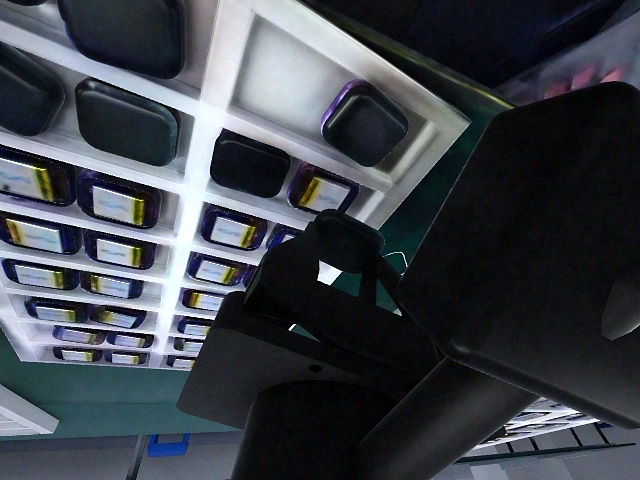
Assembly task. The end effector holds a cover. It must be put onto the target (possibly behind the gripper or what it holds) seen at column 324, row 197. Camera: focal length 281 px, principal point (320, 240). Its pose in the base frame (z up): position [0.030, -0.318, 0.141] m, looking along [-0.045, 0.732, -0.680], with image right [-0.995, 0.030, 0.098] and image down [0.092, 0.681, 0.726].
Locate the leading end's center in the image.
(342, 243)
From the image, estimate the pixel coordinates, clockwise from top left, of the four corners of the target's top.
(313, 176), (351, 190), (333, 216), (297, 205)
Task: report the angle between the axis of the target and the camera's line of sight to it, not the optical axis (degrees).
39
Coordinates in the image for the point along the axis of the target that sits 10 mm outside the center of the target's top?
(325, 207)
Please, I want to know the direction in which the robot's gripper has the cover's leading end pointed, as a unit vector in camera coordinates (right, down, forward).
[0.13, -0.54, 0.83]
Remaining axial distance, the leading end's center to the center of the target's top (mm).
38 mm
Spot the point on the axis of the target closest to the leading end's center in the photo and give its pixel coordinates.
(331, 236)
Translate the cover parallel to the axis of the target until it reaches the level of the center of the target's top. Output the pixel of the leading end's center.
(334, 204)
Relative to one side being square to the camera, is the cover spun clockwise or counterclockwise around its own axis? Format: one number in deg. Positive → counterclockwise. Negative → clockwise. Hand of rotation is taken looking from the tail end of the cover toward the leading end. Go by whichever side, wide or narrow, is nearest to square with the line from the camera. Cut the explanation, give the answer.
-24
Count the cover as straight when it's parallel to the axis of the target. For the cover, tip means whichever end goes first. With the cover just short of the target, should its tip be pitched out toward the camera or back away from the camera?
Out toward the camera
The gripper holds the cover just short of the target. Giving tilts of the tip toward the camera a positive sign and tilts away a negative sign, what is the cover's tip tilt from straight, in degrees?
-16°
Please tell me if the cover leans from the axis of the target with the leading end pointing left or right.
Right
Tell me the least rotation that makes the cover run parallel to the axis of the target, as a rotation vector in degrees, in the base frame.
[-14, -13, 0]
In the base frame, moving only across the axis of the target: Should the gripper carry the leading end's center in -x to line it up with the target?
No
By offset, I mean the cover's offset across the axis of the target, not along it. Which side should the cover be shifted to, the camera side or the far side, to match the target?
The camera side, 8 mm.
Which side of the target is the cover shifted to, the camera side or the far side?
The far side, 8 mm.
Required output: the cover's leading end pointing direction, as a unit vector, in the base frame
[-0.21, 0.25, -0.94]
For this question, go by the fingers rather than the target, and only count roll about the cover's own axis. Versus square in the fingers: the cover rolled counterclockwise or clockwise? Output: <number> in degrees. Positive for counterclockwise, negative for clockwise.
1
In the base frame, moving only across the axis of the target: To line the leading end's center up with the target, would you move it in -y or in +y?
-y
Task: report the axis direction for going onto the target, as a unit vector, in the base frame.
[0.00, 0.00, -1.00]
